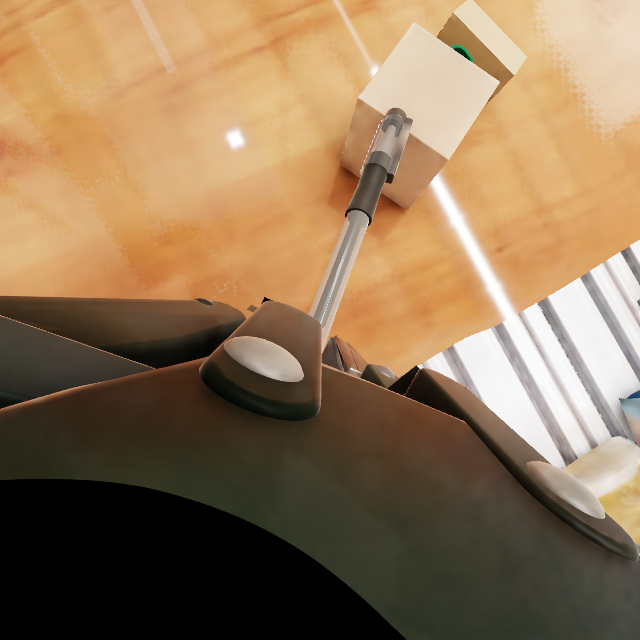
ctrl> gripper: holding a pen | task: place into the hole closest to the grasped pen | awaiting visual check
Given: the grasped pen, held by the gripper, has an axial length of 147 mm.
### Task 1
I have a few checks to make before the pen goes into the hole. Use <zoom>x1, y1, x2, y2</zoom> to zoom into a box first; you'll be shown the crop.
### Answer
<zoom>270, 0, 520, 250</zoom>
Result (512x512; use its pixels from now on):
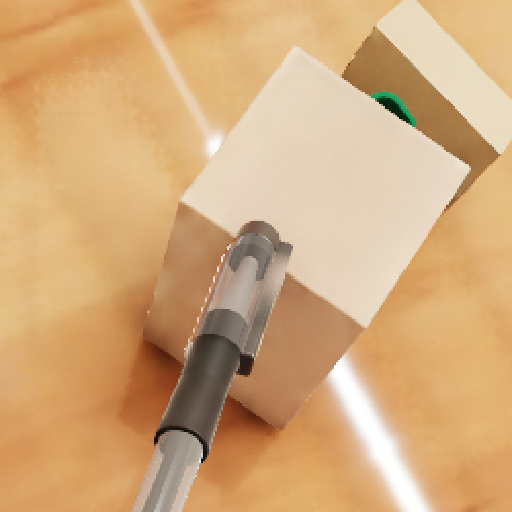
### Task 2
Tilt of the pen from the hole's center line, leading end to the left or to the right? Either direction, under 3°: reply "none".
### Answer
Left
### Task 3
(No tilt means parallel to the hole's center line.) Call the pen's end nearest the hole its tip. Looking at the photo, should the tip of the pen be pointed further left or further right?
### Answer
It should be pointed further right.
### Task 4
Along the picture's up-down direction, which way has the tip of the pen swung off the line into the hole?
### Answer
Upward
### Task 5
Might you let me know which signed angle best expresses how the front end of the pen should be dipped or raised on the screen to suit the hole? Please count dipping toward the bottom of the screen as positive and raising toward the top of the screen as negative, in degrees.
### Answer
+9°
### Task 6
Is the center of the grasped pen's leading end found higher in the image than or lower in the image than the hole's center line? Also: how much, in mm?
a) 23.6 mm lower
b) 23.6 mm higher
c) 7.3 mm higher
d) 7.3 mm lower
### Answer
c
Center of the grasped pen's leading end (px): [263, 243]
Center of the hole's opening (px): [383, 125]
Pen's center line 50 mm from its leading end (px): [207, 392]
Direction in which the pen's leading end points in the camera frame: [0.32, -0.86, 0.40]
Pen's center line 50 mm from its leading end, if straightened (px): [163, 346]
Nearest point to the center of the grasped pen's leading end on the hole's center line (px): [245, 270]
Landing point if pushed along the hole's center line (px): [401, 99]
